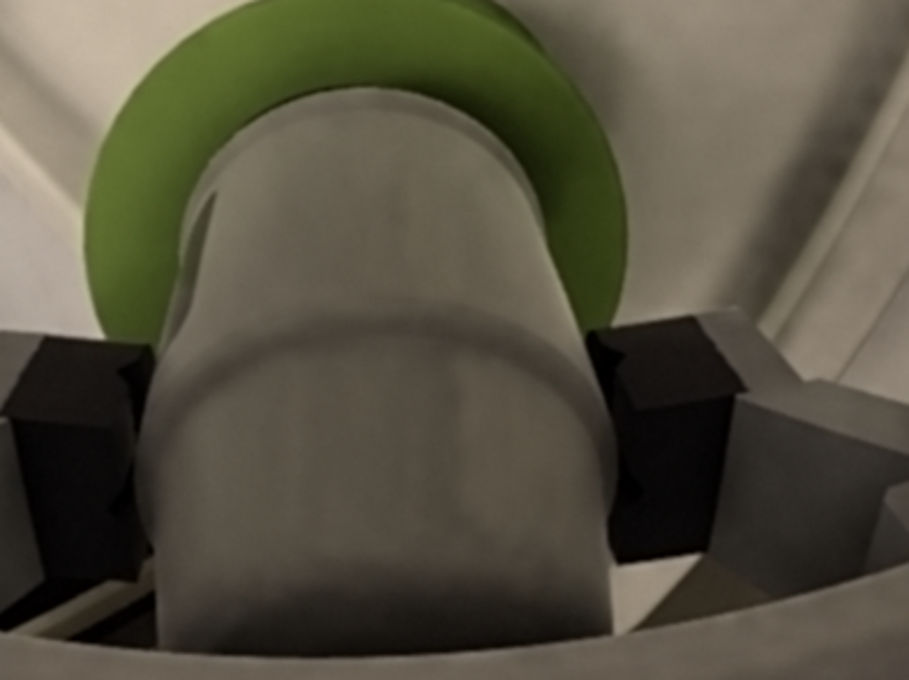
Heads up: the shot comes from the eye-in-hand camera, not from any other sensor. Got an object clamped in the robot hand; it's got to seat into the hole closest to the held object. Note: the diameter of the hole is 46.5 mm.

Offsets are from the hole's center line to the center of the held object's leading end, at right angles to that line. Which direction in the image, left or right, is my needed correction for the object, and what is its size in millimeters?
Left, 0.8 mm
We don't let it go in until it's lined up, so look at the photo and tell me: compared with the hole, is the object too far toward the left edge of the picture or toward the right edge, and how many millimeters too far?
Toward the right edge, 0.8 mm
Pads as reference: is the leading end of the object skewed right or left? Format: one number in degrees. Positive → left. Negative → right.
0
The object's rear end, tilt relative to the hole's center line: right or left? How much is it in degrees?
1 degree right
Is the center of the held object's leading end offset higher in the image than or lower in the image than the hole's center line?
higher
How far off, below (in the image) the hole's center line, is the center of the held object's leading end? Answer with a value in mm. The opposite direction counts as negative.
-1.4
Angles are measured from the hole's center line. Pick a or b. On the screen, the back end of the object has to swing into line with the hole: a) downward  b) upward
b
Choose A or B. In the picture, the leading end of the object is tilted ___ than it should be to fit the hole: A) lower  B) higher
B
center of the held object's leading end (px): [363, 256]
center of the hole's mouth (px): [356, 255]
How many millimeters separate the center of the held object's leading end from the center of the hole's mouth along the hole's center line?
Hard to tell from nearly end-on: probably 4 to 18 mm. A side view would settle it.
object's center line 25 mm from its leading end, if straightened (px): [366, 310]
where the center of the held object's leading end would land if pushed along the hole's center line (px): [362, 245]
